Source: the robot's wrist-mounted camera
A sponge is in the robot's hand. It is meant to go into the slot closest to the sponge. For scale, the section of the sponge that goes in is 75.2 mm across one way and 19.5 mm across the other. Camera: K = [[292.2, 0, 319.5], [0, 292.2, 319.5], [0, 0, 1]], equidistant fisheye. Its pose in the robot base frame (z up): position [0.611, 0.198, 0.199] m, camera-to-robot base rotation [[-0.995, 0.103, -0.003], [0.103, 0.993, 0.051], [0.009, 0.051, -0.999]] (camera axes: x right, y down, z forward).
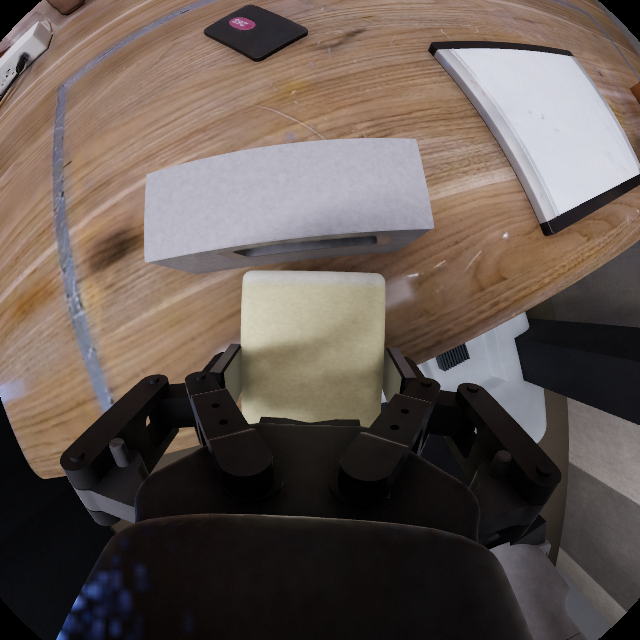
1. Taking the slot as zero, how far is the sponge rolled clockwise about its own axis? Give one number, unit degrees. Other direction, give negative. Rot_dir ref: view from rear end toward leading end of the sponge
0
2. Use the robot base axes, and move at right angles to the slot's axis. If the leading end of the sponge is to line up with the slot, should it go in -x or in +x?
+x
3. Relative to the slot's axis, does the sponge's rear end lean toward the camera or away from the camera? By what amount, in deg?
toward, 4°
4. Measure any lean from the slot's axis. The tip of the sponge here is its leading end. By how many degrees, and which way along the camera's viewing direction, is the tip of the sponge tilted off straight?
4° away from the camera
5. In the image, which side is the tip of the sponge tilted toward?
Right
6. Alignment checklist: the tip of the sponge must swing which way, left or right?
left
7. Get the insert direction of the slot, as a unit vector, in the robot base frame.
[0.00, -1.00, 0.00]
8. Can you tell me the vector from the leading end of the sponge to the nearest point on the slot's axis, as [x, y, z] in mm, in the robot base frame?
[3.1, 0.0, -0.5]
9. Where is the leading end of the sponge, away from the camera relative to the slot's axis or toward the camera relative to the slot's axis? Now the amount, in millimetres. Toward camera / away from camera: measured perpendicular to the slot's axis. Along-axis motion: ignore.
Hard to tell from this view: somewhere between 8 mm toward and 4 mm away. I'd look again from closer, or from another side.
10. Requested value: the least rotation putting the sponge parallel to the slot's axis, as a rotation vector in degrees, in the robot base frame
[-4, 0, 7]
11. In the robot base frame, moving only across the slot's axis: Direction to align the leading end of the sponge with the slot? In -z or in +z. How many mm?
Hard to tell from this view: somewhere between 5 mm -z and 7 mm +z. I'd look again from closer, or from another side.
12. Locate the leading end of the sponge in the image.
(316, 272)
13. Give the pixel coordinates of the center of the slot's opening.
(308, 245)
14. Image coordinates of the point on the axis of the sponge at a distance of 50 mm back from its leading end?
(314, 369)
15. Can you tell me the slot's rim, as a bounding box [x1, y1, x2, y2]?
[233, 236, 377, 256]
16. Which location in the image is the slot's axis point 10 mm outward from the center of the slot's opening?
(310, 264)
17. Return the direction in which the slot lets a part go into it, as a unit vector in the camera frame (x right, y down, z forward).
[-0.10, -0.99, -0.05]
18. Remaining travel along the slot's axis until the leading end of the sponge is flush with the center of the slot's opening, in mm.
15 mm
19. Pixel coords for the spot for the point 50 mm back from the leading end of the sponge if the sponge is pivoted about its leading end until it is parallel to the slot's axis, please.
(326, 367)
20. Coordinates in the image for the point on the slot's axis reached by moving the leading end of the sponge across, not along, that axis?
(310, 273)
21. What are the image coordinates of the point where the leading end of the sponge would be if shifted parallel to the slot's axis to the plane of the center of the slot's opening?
(314, 245)
